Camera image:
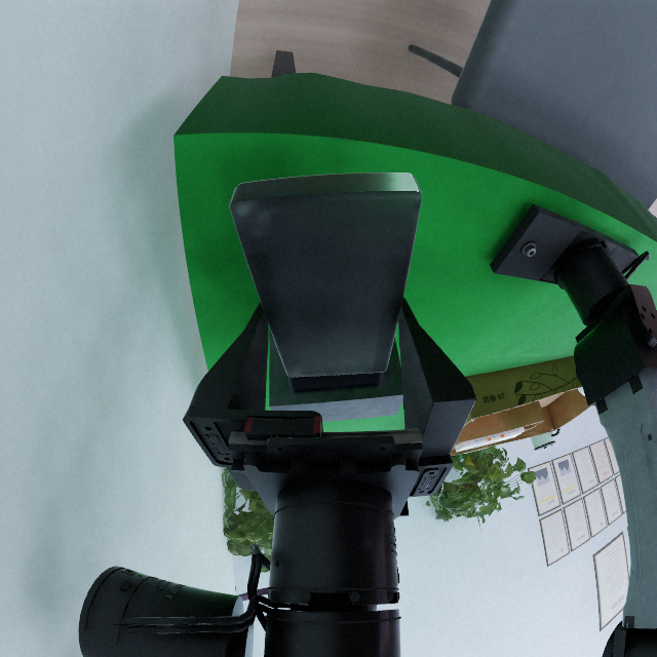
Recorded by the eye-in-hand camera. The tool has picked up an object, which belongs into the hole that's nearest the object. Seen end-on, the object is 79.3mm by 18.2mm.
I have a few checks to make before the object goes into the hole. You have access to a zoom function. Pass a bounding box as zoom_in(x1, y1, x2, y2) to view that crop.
zoom_in(190, 90, 520, 420)
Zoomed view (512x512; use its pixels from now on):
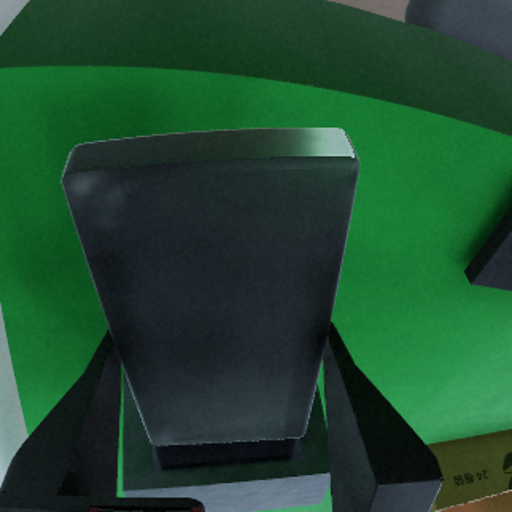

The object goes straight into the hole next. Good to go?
No. Turn the object 2° anticlockwise, as seen from its rear end. Move the object 3.3 mm nearer to the camera. Then slide it straight in.
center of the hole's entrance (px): (227, 448)
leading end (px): (227, 428)
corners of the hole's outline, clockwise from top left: (152, 437), (297, 425), (303, 458), (153, 471)
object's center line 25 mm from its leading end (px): (225, 404)
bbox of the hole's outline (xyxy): [152, 425, 303, 471]
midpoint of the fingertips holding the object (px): (222, 350)
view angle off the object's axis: 27°
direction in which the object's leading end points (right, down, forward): [0.05, 0.55, 0.84]
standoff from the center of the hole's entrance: 18.0 mm
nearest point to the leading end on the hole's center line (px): (226, 433)
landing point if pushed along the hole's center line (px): (227, 443)
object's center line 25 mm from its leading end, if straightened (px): (227, 404)
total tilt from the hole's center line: 1°
